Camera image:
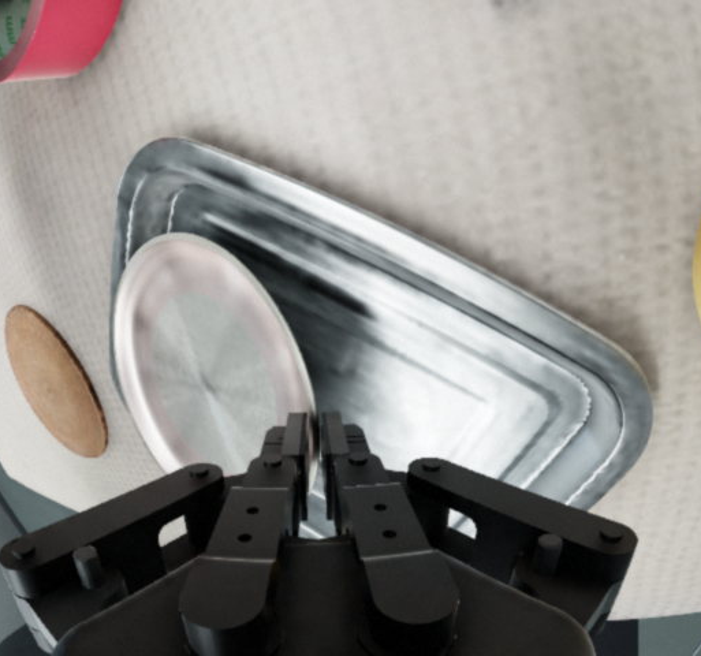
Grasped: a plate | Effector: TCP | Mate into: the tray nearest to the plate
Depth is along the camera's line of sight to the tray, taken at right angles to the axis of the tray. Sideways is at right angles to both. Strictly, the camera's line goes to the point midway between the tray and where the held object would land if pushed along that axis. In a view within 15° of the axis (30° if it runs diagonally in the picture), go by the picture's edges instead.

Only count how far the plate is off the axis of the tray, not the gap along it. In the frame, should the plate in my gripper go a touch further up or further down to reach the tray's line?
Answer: down
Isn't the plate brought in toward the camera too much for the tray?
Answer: No
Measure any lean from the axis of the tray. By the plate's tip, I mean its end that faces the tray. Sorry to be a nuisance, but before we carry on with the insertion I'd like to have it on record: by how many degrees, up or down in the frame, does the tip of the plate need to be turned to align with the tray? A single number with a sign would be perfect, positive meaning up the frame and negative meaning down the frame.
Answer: +13.6°
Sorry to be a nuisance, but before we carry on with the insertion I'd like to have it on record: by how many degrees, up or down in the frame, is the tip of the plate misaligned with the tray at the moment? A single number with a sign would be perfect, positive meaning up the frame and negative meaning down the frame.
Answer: -13.6°
